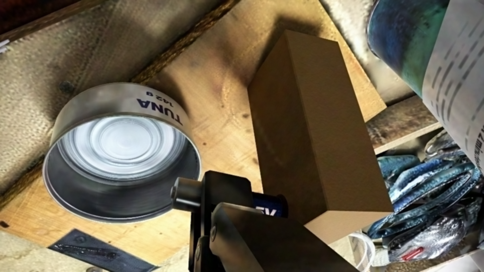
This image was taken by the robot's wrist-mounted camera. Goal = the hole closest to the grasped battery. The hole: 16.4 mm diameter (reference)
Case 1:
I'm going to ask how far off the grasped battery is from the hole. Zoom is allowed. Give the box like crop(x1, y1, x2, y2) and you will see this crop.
crop(150, 92, 330, 272)
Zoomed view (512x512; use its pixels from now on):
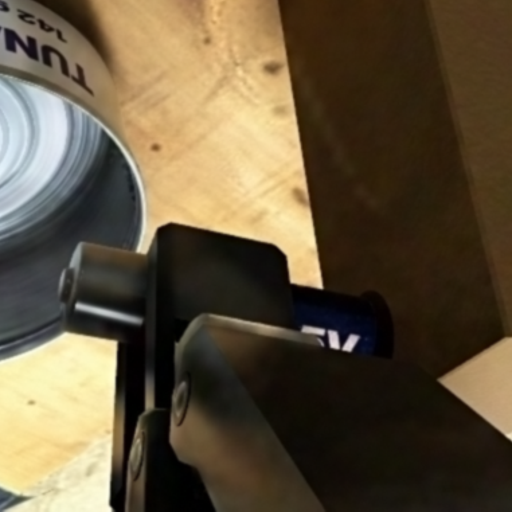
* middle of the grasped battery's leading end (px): [359, 339]
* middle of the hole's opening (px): [369, 338]
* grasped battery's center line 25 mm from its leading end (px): [217, 313]
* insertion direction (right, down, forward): [0.92, 0.10, 0.39]
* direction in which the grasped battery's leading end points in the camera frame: [0.94, 0.22, 0.27]
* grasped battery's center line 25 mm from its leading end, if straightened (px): [220, 336]

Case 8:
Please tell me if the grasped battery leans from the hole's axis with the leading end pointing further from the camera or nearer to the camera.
nearer

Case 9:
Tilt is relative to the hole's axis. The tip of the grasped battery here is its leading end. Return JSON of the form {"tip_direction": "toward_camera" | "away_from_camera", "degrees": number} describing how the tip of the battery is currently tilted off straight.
{"tip_direction": "toward_camera", "degrees": 6}

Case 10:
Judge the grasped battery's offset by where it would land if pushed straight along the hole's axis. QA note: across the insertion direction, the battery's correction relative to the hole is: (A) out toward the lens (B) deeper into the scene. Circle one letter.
B

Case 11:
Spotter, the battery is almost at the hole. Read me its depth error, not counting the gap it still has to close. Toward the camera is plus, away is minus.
+5 mm
